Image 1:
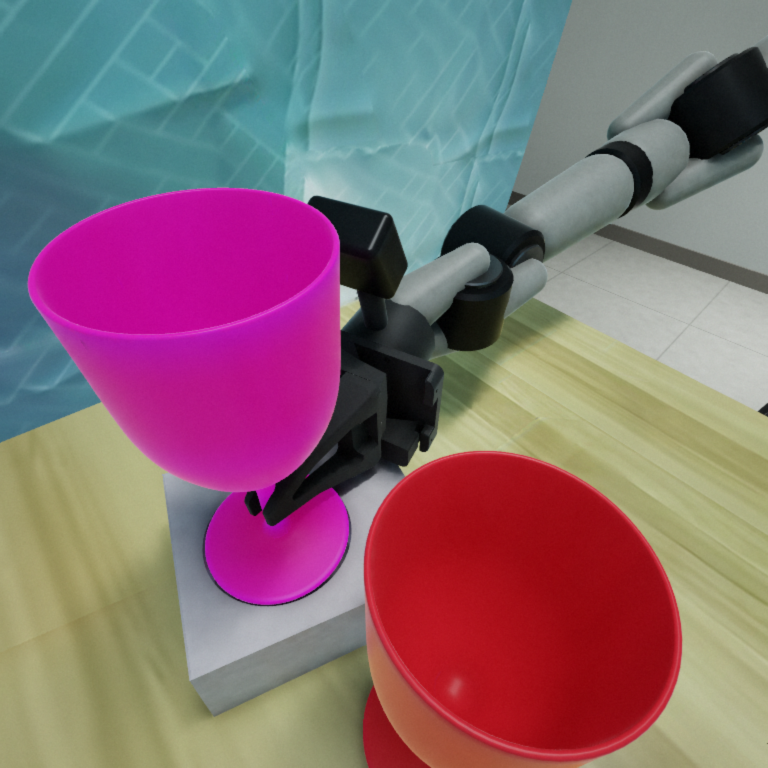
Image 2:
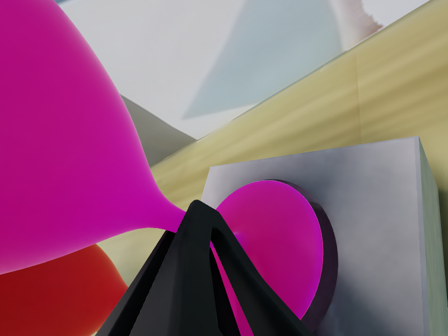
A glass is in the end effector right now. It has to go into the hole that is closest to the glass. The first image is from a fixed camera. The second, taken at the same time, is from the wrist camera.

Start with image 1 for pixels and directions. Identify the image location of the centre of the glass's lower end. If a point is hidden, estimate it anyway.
x=278, y=532
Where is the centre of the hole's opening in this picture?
x=278, y=532
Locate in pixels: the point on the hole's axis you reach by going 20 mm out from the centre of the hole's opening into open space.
x=275, y=511
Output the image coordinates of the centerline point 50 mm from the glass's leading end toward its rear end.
x=263, y=480
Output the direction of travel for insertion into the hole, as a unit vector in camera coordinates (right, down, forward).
[-0.05, 0.75, 0.66]
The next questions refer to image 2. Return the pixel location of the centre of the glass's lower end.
x=248, y=251
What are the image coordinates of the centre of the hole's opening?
x=254, y=253
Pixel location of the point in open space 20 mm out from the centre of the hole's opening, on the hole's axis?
x=227, y=244
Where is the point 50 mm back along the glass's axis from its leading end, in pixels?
x=163, y=215
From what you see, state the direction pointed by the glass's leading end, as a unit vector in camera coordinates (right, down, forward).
[0.69, 0.47, 0.56]
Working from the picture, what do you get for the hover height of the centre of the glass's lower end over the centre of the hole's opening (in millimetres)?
2.8 mm
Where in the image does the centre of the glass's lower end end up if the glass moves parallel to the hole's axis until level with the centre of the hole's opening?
x=251, y=252
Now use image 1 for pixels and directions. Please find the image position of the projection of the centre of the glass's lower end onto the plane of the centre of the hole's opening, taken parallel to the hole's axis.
x=279, y=534
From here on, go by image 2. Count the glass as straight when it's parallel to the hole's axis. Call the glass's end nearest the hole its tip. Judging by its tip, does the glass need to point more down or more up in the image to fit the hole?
up
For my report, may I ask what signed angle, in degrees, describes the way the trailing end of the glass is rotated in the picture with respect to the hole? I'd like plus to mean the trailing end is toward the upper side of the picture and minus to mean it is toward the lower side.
+3°
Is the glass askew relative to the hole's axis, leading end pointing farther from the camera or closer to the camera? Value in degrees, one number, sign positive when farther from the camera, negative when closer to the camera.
-3
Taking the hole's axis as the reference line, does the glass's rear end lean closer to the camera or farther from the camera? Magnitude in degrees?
farther, 3 degrees
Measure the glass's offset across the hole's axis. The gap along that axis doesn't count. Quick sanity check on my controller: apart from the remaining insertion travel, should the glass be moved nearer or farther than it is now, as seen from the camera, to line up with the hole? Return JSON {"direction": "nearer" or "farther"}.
{"direction": "nearer"}
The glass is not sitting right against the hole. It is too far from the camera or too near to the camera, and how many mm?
Too far from the camera, by 1.6 mm.
